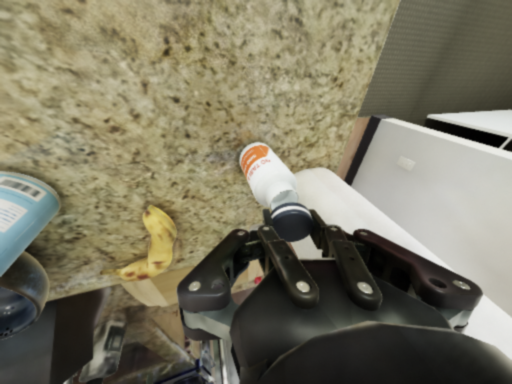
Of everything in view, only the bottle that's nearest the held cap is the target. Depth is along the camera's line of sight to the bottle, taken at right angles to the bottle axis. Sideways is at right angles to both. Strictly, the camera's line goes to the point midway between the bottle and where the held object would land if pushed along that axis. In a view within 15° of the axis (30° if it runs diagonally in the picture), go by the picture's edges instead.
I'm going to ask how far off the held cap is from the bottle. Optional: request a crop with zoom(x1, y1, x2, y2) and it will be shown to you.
zoom(230, 150, 330, 250)
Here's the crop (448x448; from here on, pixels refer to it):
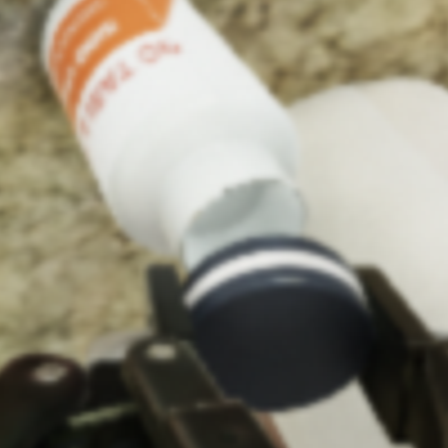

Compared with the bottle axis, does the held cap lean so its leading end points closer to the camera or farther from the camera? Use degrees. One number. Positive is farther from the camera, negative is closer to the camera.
9.7

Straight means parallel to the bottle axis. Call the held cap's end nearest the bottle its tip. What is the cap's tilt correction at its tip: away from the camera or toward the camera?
The tip needs 9.7° toward the camera.

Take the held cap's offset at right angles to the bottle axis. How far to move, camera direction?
5.2 mm toward the camera.

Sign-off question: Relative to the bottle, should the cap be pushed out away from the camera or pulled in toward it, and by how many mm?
In toward the camera, 5.2 mm
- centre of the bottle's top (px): (244, 234)
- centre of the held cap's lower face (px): (266, 303)
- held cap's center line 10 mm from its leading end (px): (274, 337)
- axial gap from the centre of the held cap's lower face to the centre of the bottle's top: 15.6 mm
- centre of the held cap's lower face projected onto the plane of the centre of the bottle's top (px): (237, 256)
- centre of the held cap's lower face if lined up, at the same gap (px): (274, 281)
